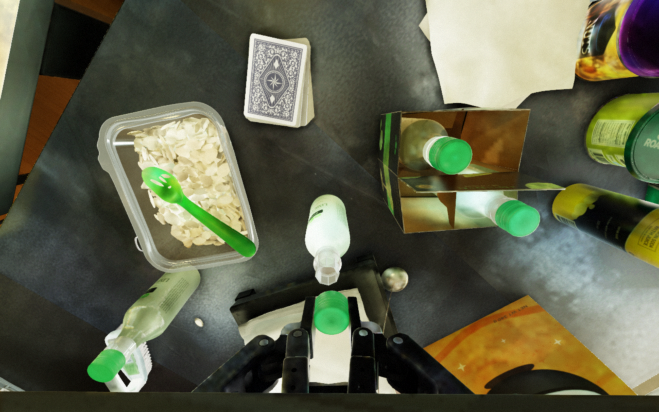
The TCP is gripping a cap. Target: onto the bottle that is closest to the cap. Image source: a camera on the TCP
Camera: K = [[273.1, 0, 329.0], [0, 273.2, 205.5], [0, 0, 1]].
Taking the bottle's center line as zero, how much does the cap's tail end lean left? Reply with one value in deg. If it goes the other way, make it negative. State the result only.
1

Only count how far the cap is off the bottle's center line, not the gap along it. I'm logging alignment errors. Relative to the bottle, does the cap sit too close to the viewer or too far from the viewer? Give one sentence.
It sits too far from the viewer.

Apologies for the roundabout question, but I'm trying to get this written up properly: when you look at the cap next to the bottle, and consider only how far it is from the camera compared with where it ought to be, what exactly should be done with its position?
Move it closer to the camera
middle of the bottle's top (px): (327, 275)
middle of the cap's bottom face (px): (331, 303)
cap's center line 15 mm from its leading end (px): (331, 318)
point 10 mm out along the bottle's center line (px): (327, 282)
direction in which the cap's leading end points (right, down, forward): [0.01, -0.33, 0.95]
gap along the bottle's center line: 28.9 mm
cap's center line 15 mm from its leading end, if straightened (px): (331, 318)
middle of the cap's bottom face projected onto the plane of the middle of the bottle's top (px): (331, 280)
